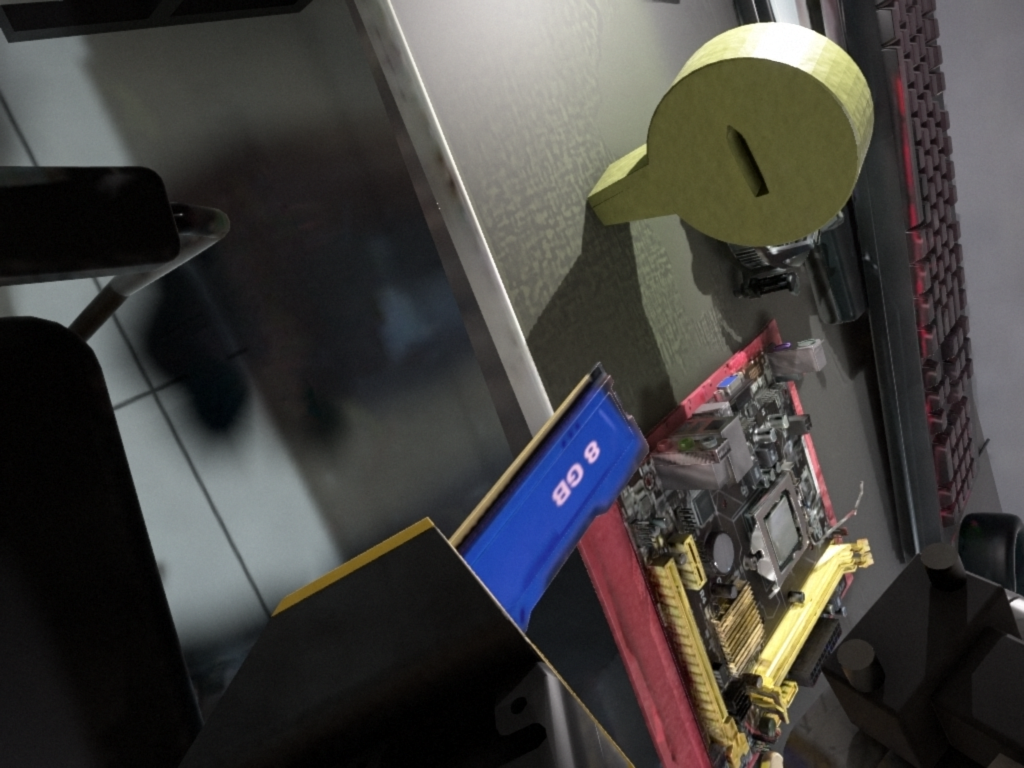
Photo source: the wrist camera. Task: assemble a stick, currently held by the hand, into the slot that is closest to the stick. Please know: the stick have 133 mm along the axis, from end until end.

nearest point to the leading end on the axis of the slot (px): [622, 405]
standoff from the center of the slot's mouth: 137.2 mm
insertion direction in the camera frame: [0.45, -0.70, 0.55]
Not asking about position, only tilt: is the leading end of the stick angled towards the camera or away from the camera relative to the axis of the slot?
away
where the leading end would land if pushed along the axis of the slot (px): [745, 161]
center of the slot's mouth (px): [745, 161]
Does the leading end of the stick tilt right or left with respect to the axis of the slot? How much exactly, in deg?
right, 8°
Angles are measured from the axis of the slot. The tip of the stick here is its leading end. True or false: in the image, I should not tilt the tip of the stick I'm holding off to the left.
False
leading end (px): [621, 405]
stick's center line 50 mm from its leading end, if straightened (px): [552, 541]
